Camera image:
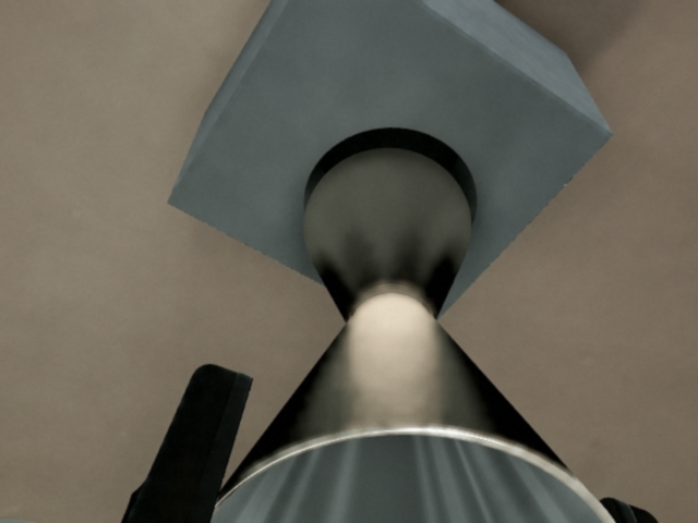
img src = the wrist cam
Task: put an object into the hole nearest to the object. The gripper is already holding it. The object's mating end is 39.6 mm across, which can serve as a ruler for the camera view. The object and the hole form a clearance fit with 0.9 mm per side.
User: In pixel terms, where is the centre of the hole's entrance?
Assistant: [389, 206]
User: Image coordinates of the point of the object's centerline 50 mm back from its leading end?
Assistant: [391, 325]
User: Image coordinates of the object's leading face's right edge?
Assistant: [471, 225]
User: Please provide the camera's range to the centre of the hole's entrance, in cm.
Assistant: 18.5 cm
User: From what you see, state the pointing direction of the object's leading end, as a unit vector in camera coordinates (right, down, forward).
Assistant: [0.03, -0.38, 0.92]
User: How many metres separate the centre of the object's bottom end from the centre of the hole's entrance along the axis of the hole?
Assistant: 0.005 m
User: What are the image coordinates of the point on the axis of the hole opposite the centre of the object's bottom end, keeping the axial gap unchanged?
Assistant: [390, 217]
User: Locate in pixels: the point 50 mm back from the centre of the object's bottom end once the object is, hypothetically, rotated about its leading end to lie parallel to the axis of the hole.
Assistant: [391, 376]
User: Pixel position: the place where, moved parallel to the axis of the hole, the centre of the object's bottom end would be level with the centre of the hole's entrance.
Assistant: [386, 218]
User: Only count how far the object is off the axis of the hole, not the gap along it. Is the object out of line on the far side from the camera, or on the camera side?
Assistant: On the far side from the camera, 3 mm.
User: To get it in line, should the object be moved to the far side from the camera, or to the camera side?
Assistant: To the camera side, 3 mm.
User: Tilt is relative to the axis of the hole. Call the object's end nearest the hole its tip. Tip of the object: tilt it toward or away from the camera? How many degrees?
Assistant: Toward, 13°
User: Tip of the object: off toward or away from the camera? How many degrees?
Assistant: Away, 13°
